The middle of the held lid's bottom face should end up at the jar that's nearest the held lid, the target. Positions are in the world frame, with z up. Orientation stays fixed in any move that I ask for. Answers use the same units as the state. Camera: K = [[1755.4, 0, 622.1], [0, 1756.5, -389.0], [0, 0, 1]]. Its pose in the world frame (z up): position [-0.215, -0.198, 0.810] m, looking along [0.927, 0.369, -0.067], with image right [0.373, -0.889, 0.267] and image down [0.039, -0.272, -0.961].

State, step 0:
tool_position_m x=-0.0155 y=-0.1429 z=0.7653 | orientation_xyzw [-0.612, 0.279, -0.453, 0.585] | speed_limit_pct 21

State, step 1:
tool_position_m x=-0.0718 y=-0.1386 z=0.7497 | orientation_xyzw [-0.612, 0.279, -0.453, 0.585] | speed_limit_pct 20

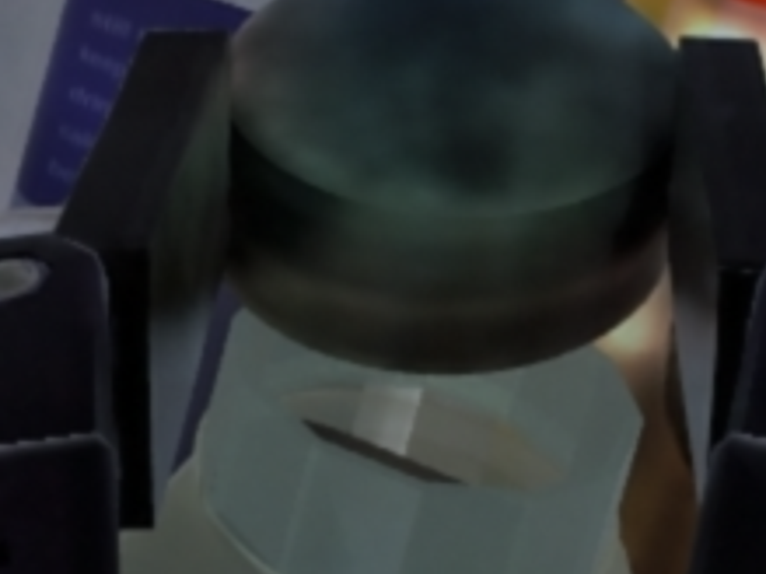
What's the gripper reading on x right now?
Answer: -0.0718 m
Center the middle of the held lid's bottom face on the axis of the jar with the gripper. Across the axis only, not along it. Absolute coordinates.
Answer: x=-0.0756 y=-0.1439 z=0.7497
